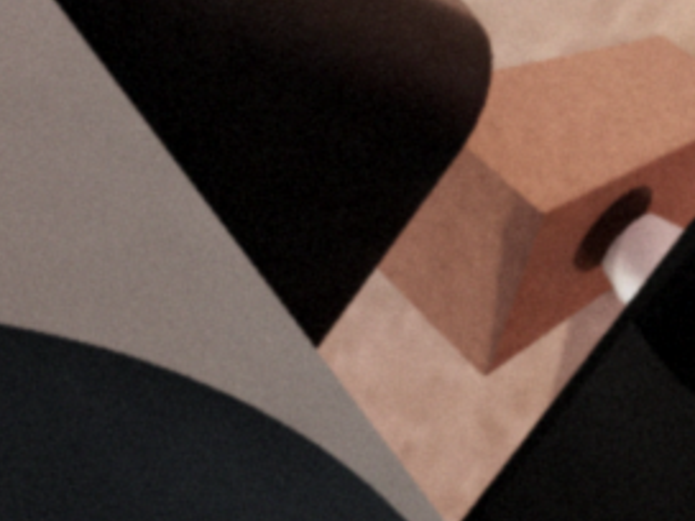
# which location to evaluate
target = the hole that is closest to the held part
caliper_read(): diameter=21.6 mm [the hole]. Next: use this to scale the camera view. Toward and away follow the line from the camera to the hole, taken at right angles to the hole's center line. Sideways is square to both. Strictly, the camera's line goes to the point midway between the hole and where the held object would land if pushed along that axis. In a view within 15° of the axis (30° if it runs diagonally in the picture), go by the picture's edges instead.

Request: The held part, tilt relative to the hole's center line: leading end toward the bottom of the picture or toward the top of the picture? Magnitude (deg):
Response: 2° up
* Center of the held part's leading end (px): [629, 241]
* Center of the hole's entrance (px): [614, 229]
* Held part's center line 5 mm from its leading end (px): [647, 258]
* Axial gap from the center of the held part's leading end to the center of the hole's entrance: 4.0 mm
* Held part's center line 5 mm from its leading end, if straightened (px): [648, 257]
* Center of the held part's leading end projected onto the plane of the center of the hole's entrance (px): [614, 228]
